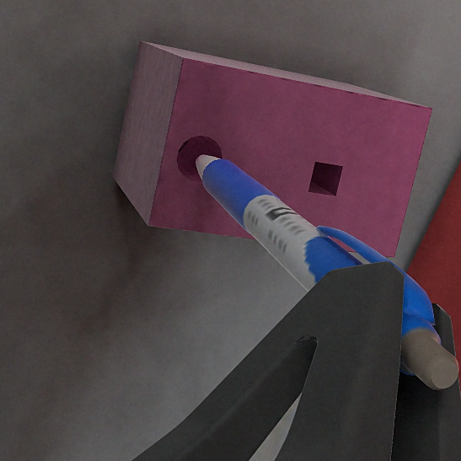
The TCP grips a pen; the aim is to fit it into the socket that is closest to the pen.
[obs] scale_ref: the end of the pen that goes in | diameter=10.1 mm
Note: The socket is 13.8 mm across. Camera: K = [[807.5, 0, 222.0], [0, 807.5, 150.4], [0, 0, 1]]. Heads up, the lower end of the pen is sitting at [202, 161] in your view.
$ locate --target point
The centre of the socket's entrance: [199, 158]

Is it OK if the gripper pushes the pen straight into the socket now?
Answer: Not yet. Tilt the pen's back end 3° to the right, pivoting on its leading end. Then guide it straight in.
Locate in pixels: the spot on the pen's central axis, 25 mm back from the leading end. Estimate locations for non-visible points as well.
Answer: [224, 180]
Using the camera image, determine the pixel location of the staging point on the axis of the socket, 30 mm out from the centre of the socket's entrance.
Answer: [230, 183]
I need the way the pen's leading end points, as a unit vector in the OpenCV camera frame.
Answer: [-0.25, -0.18, 0.95]
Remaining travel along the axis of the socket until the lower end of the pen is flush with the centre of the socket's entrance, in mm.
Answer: 3.5 mm
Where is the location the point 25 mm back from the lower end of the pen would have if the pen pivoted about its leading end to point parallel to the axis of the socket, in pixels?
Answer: [228, 182]
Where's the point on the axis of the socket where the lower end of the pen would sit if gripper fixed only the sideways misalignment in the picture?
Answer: [202, 161]
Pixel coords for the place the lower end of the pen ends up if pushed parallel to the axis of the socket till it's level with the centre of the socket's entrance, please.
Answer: [199, 159]
